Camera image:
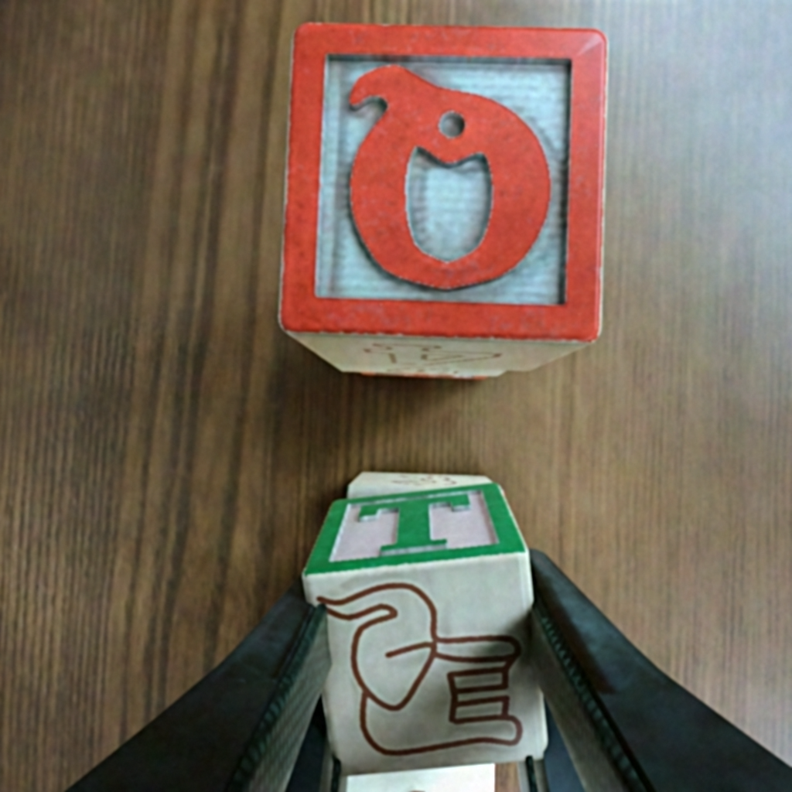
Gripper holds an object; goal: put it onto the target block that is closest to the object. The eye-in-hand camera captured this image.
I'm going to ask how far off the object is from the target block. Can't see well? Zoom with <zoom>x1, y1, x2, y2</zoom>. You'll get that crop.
<zoom>220, 350, 580, 710</zoom>
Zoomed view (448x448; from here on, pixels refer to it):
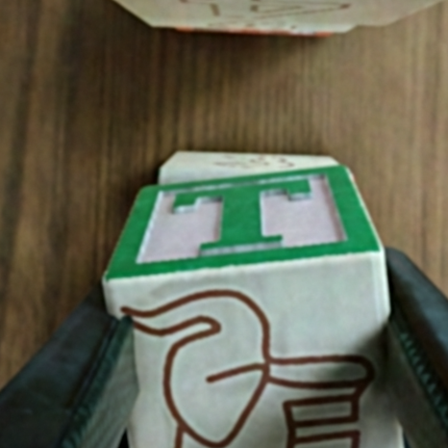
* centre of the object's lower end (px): (254, 273)
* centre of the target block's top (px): (253, 270)
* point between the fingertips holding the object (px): (255, 292)
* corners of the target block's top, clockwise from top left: (157, 167), (356, 174), (351, 374), (150, 365)
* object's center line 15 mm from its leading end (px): (256, 326)
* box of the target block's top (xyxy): [150, 167, 356, 374]
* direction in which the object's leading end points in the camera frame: [0.03, -0.16, 0.99]
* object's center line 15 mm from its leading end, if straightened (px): (256, 302)
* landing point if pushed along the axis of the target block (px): (254, 264)

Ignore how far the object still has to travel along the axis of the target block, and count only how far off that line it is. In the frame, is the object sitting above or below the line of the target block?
Above

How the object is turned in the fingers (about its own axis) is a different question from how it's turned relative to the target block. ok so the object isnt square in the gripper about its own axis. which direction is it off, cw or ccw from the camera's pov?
ccw

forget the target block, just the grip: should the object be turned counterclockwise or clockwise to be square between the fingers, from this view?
clockwise

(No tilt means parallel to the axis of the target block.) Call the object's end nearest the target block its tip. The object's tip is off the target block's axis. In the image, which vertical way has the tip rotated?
Up

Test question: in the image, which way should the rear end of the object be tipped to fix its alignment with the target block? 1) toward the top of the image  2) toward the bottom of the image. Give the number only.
1

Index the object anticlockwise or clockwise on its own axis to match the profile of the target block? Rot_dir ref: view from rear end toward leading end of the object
clockwise

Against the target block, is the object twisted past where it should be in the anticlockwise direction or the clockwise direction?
anticlockwise
